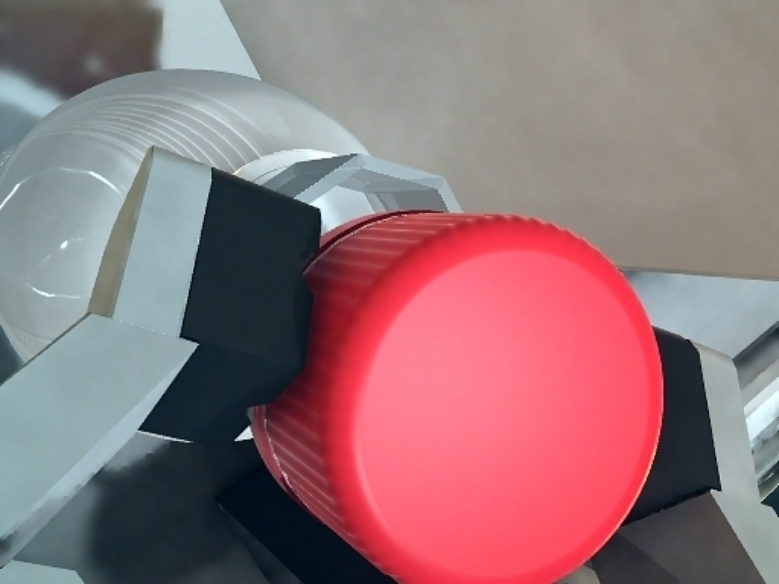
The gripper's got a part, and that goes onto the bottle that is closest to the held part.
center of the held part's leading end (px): (401,372)
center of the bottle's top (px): (380,281)
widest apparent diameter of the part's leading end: 324 px
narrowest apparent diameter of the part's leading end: 292 px
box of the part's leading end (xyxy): [243, 211, 538, 532]
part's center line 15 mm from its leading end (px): (474,399)
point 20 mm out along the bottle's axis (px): (488,297)
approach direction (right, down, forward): [-0.46, -0.07, 0.89]

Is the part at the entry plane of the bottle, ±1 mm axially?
no
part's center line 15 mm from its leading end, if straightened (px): (486,400)
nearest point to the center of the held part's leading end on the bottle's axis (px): (405,285)
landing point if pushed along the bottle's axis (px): (376,364)

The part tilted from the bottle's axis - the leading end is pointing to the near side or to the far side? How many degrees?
4 deg to the far side
